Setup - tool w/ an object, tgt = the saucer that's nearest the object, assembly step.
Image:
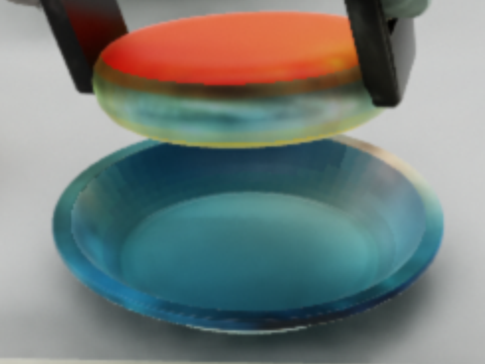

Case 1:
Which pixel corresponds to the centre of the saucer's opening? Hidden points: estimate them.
(249, 213)
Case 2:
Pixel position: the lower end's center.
(250, 113)
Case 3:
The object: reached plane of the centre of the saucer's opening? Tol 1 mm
No
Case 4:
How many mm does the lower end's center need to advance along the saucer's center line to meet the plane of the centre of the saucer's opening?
29.5 mm
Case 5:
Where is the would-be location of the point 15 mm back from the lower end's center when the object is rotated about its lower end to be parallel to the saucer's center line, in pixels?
(250, 59)
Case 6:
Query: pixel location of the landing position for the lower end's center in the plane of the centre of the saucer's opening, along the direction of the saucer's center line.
(250, 213)
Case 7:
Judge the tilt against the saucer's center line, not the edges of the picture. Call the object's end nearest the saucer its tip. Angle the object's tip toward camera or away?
away
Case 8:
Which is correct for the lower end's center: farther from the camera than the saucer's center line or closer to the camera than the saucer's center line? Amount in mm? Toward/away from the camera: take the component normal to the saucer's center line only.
Farther, 0.1 mm
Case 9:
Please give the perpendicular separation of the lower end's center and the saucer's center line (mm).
0.2 mm
